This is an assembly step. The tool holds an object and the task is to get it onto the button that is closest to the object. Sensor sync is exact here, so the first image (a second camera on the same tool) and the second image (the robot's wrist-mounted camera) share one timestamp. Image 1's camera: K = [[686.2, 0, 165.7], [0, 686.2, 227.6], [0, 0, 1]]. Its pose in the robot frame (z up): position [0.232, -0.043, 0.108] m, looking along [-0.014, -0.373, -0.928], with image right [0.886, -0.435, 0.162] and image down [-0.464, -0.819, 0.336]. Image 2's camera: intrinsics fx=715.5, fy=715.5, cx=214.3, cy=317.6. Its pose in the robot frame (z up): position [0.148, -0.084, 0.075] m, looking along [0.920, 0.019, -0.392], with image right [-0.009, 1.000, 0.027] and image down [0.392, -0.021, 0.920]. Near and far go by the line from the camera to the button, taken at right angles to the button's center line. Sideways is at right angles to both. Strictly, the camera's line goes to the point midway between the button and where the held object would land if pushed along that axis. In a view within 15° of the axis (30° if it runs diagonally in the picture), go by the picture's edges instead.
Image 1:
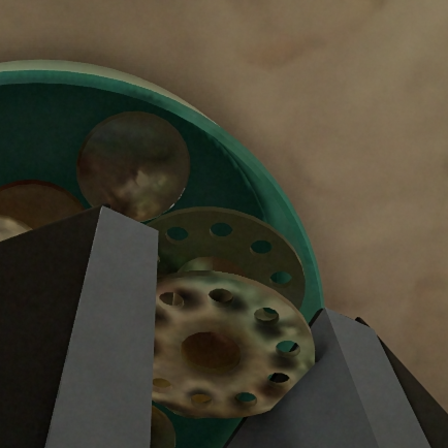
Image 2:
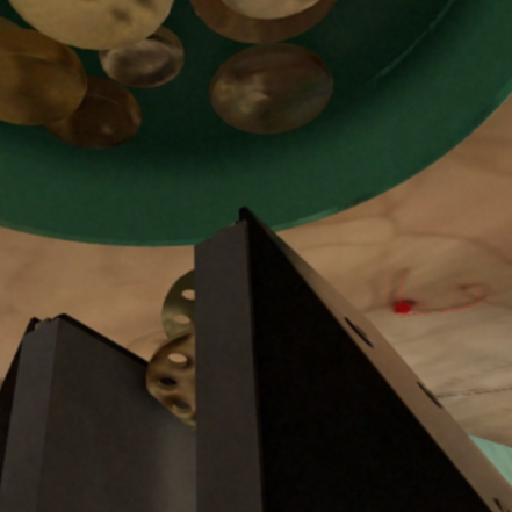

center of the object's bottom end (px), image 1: (212, 280)
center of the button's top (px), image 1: (134, 170)
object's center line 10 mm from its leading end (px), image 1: (206, 345)
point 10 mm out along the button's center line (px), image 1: (143, 188)
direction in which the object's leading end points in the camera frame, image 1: [0.11, -0.60, 0.79]
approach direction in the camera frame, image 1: [-0.16, -0.34, 0.93]
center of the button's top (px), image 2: (271, 97)
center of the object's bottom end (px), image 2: (241, 319)
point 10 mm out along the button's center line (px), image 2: (275, 155)
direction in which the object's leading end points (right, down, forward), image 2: [0.12, -0.70, 0.70]
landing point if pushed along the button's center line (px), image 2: (231, 109)
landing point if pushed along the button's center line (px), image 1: (164, 193)
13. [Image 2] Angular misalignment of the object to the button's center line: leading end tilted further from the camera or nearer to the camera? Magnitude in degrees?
22 deg further
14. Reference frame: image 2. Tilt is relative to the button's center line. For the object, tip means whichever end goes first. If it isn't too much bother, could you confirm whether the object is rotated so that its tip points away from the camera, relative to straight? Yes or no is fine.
Yes
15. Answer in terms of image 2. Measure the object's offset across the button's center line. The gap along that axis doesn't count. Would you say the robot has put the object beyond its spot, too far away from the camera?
Yes
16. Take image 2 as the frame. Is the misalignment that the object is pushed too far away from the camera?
Yes
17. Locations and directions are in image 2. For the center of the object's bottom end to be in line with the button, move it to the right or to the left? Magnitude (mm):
5.9 mm right
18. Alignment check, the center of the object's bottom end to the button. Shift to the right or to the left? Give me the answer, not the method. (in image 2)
right
